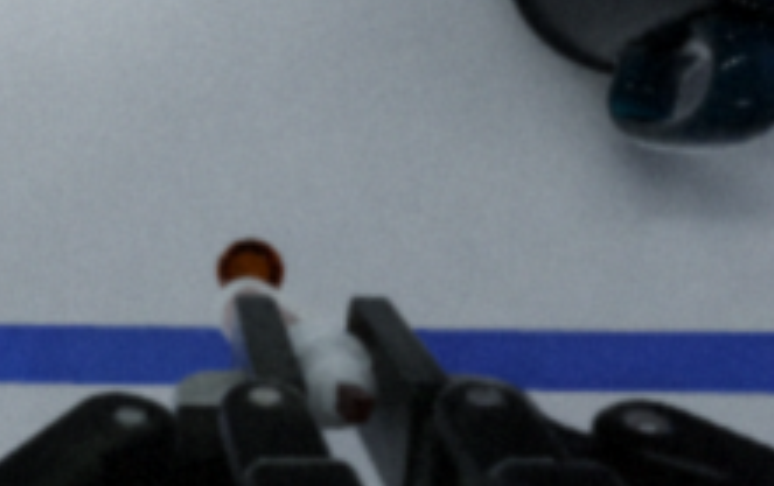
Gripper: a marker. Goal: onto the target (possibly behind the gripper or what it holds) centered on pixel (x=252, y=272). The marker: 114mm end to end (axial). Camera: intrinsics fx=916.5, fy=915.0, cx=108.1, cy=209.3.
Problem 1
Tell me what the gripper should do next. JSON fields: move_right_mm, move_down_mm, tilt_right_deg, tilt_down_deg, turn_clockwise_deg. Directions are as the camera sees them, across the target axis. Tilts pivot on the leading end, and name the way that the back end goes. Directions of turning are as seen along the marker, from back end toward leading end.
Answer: {"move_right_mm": 1.8, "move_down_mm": -9.8, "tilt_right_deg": -3, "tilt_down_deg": -2, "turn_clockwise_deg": 0}
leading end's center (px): [247, 310]
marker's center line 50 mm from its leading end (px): [281, 340]
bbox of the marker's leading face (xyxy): [214, 277, 280, 343]
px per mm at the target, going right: 3.7
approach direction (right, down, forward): [0.06, 0.01, 1.00]
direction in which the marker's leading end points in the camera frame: [0.01, -0.02, 1.00]

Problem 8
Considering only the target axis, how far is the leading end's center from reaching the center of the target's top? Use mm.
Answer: Unclear from nearly end-on: about 0 to 8 mm. A side view would help.
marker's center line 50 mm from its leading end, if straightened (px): [270, 334]
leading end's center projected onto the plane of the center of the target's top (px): [246, 309]
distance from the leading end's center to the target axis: 9.9 mm
